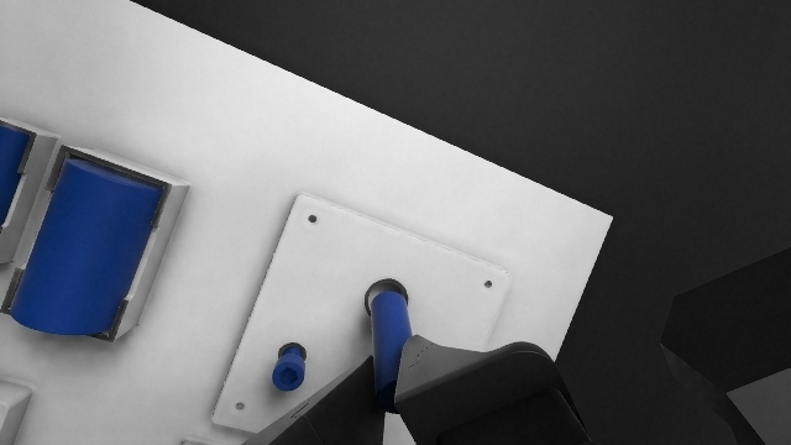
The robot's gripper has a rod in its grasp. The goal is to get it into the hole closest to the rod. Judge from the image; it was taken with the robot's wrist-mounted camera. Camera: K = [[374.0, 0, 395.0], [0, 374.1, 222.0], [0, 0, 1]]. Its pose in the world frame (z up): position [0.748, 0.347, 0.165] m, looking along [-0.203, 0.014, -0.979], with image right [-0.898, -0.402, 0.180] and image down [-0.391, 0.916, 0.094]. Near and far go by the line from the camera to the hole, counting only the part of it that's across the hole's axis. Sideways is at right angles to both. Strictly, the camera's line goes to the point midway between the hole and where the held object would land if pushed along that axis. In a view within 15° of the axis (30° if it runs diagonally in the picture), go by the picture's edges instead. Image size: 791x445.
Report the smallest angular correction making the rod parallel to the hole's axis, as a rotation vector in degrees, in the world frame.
[20, 4, 0]

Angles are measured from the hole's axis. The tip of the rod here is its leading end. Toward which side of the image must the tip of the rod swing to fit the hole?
Left

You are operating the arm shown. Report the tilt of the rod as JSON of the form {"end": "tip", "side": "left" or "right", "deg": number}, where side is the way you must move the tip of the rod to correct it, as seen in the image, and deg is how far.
{"end": "tip", "side": "left", "deg": 13}

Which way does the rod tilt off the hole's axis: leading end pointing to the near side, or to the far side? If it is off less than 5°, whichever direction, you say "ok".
Near side

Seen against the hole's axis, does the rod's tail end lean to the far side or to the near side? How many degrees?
Far side, 16°

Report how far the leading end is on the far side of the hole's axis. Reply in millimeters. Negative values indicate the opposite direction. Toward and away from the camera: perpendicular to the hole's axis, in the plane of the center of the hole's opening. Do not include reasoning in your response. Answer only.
0

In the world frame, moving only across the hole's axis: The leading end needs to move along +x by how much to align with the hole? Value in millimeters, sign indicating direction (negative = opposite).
0
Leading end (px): (388, 305)
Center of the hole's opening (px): (386, 300)
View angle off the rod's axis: 38°
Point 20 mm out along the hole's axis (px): (394, 314)
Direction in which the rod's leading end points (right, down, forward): [-0.10, -0.42, 0.90]
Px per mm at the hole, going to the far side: 2.0
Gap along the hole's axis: 8 mm
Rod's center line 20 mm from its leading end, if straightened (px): (396, 321)
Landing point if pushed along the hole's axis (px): (385, 300)
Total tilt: 20°
